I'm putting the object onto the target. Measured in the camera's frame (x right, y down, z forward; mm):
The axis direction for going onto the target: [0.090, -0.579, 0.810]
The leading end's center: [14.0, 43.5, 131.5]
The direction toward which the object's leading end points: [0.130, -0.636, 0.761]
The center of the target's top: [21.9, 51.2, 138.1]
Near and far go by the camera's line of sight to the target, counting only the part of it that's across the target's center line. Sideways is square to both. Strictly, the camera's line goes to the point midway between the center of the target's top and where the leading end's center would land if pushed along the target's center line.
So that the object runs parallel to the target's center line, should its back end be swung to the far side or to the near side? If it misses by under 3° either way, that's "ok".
near side

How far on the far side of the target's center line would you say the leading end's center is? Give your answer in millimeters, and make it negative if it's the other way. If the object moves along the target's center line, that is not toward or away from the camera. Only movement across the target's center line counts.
-10.8

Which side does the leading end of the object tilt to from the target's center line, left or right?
right

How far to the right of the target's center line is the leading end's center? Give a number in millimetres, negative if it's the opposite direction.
-6.8
